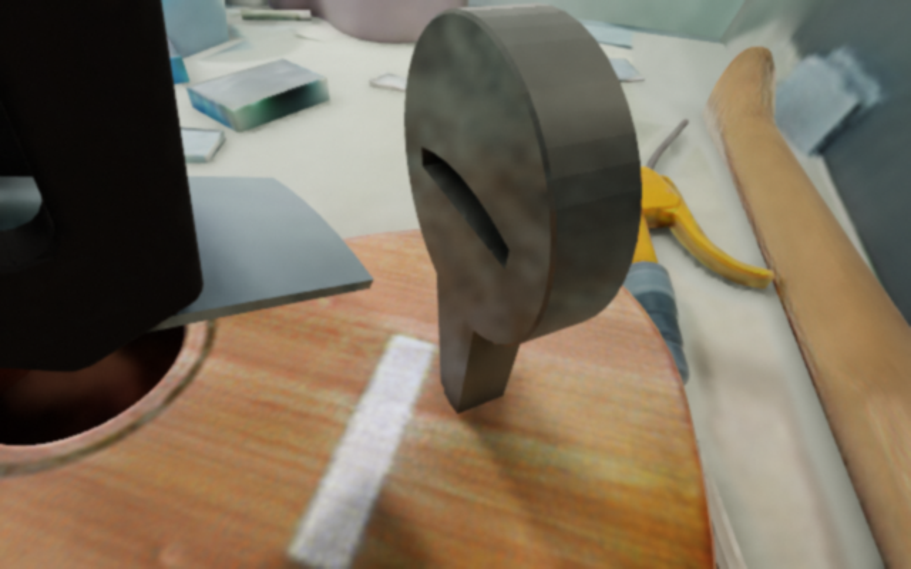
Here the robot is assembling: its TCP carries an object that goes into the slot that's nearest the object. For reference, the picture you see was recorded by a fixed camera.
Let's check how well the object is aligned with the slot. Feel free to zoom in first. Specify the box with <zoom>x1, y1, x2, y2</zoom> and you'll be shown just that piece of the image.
<zoom>170, 0, 730, 560</zoom>
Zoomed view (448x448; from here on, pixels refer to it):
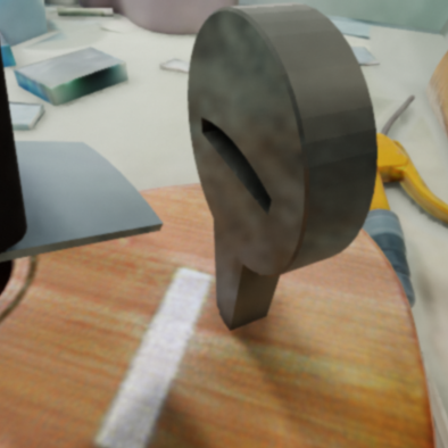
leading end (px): (118, 179)
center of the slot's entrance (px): (231, 155)
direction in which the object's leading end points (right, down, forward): [0.69, -0.16, 0.71]
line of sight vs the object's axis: 60°
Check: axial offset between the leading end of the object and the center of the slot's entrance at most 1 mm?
no
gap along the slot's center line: 27 mm
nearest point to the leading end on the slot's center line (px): (119, 178)
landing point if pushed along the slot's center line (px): (230, 155)
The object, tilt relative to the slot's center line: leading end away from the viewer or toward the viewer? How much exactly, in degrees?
25° away
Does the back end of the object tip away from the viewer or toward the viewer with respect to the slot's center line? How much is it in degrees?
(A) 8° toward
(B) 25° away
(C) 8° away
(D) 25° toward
D
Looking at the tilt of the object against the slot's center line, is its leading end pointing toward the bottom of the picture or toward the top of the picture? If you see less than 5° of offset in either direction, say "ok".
down
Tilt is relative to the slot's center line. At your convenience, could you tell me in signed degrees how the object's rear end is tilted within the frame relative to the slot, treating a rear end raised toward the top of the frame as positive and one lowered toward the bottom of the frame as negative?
+7°
